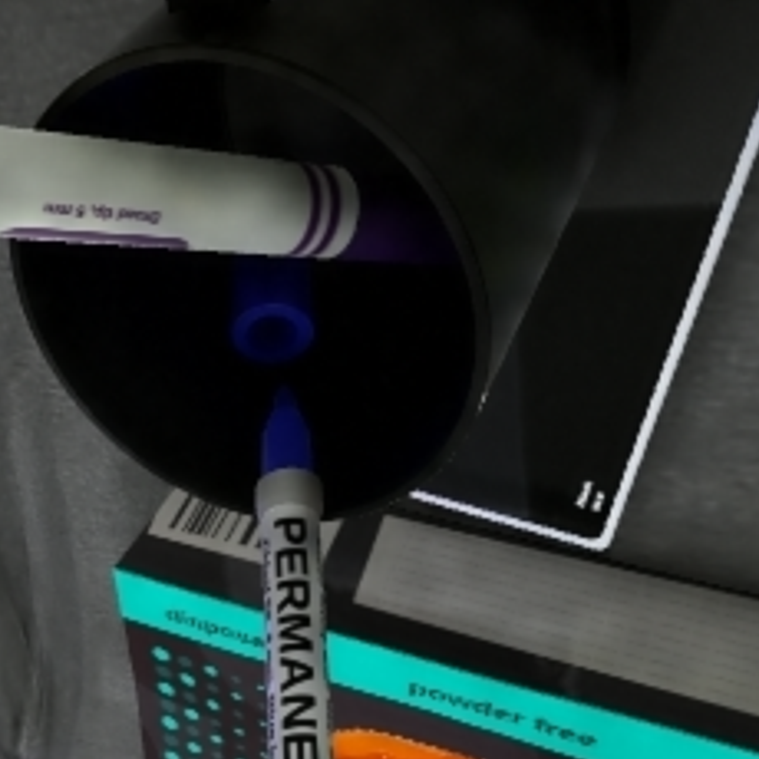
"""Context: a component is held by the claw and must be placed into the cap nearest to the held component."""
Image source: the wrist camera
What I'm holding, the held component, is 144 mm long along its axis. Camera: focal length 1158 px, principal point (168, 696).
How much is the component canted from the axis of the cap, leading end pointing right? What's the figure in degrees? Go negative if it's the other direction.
-1

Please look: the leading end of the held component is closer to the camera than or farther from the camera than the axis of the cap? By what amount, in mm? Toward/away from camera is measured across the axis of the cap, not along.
Closer, 2.9 mm

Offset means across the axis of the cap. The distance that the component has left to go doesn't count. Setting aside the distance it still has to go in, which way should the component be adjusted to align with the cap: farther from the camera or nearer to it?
Farther

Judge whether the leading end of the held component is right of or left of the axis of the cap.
Right

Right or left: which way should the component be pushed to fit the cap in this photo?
It should be pushed to the left.
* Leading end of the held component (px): (284, 387)
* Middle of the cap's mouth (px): (272, 334)
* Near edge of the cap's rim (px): (271, 316)
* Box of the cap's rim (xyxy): [247, 316, 296, 352]
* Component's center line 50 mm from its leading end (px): (294, 622)
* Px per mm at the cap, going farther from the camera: 3.8
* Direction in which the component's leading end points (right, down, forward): [0.01, -0.89, 0.45]
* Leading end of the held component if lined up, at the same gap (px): (273, 398)
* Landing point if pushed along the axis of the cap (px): (282, 323)
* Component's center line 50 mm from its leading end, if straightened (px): (289, 623)
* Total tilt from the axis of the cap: 1°
